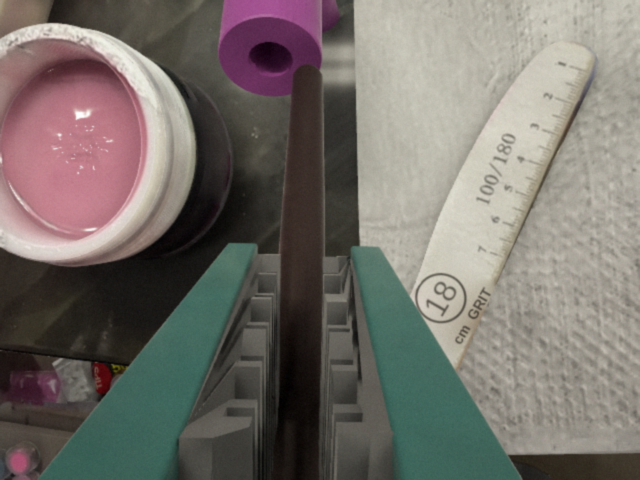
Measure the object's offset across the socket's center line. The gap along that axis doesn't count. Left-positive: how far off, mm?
-8.3 mm

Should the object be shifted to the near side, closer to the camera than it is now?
No

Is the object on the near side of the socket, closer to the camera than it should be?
Yes

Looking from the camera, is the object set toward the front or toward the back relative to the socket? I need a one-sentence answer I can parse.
It is set toward the front.
